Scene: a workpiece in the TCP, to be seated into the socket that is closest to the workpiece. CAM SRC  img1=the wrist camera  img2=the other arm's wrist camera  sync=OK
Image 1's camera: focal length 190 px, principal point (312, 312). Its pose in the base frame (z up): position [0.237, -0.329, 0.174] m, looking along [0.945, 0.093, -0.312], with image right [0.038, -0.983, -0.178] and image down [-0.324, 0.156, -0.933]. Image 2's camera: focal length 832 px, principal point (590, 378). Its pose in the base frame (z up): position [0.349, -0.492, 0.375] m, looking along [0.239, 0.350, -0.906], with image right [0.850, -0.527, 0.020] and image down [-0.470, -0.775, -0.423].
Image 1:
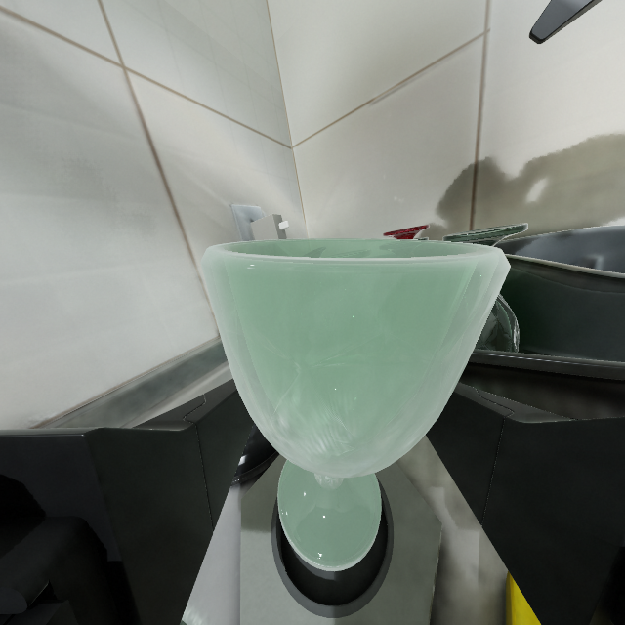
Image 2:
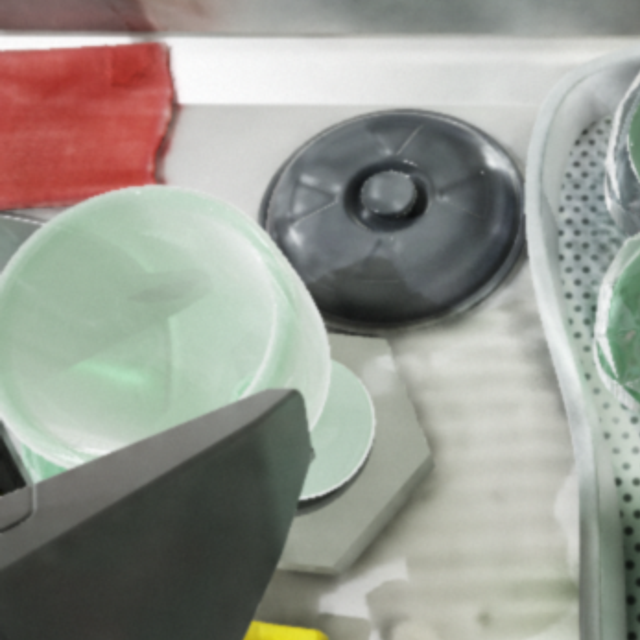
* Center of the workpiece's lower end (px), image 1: (328, 489)
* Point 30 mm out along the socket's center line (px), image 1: (322, 478)
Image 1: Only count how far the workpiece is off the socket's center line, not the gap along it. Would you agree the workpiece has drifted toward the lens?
No
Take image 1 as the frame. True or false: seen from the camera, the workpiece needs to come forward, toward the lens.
True
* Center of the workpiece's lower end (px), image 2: (301, 426)
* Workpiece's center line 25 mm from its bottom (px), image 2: (283, 415)
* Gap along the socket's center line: 6.6 mm
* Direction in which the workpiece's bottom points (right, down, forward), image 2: [-0.04, 0.24, 0.97]
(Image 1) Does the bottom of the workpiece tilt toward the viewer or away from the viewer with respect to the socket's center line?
Away
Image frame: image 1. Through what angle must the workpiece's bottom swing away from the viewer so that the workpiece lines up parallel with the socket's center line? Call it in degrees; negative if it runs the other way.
-7
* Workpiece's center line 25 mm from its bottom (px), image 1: (329, 467)
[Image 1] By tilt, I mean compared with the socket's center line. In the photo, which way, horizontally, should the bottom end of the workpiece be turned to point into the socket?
Right
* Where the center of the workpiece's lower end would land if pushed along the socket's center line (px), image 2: (305, 431)
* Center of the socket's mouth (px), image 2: (291, 438)
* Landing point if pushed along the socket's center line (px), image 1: (329, 495)
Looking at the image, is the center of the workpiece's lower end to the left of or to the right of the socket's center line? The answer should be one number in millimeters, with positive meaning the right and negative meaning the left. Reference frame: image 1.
2.1
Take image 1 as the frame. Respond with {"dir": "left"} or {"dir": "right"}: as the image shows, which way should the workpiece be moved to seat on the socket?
{"dir": "left"}
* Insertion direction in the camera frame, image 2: [-0.02, 0.42, 0.91]
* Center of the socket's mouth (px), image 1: (329, 509)
